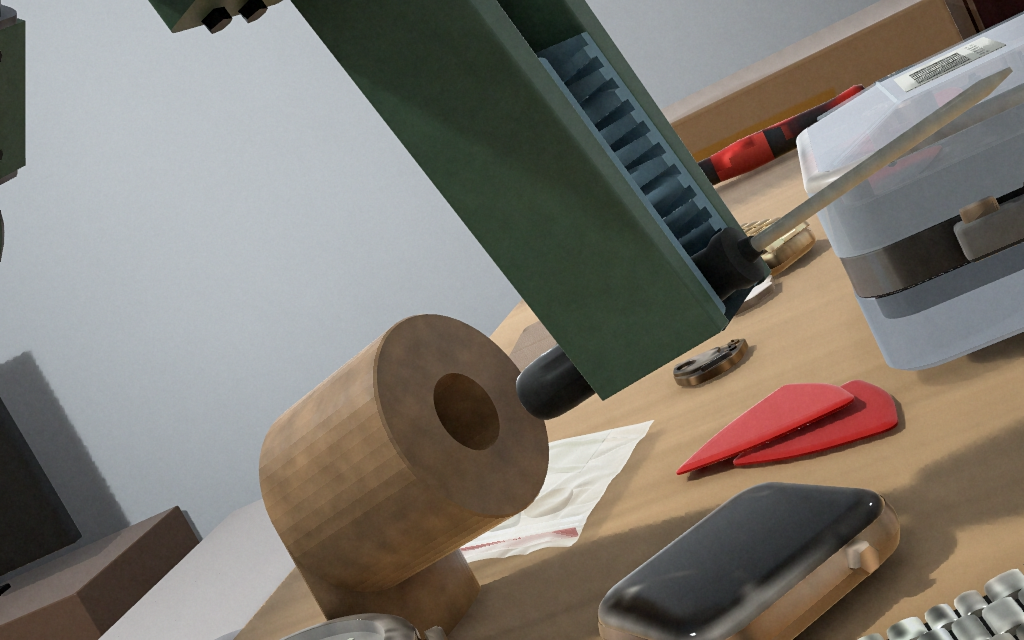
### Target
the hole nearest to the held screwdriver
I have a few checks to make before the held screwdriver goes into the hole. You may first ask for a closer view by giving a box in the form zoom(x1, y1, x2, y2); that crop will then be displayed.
zoom(400, 300, 650, 550)
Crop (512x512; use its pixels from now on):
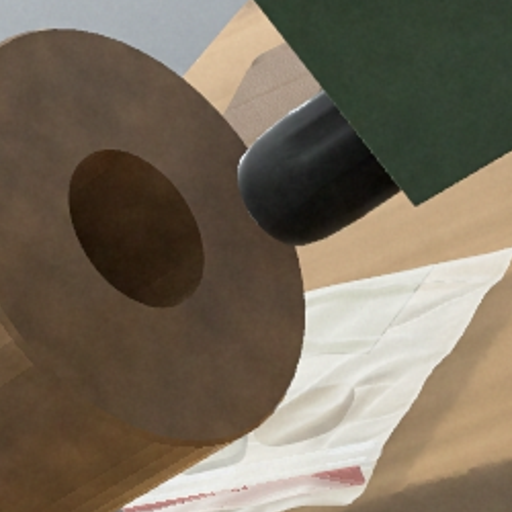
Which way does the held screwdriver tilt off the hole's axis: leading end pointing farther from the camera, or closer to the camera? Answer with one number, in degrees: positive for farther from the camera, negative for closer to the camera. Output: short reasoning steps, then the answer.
If it were straight, the held screwdriver would be seen about 53° from end-on
It's seen about 52° from end-on
Its rear end leans 53 - 52 = 1° closer to the camera, so its leading end points farther from the camera
Answer: 1
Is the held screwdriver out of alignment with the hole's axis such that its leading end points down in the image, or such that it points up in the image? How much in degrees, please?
1° down
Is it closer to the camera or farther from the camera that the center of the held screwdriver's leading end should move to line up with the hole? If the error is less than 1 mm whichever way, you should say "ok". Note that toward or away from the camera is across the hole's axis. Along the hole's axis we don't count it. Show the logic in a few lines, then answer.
Leading end at (272, 201), hole at (137, 227)
Gap along the axis ≈ 10.6 mm
Pushed straight in, it lands at (190, 256)
Its miss has a component of 27.8 px farther from the camera
Scale that way ≈ 7.55 px/mm
Offset = 27.8 / 7.55 = 3.7 mm
Answer: Closer
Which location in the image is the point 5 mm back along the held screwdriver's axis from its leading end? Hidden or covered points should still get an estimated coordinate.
(312, 174)
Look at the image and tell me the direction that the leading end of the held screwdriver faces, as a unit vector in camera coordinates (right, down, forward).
[-0.63, 0.49, 0.60]
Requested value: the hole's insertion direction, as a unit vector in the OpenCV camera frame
[-0.66, 0.48, 0.58]
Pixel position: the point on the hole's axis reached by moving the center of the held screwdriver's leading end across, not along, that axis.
(219, 171)
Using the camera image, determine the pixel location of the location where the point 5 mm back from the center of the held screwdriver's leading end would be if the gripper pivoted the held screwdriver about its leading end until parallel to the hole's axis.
(313, 174)
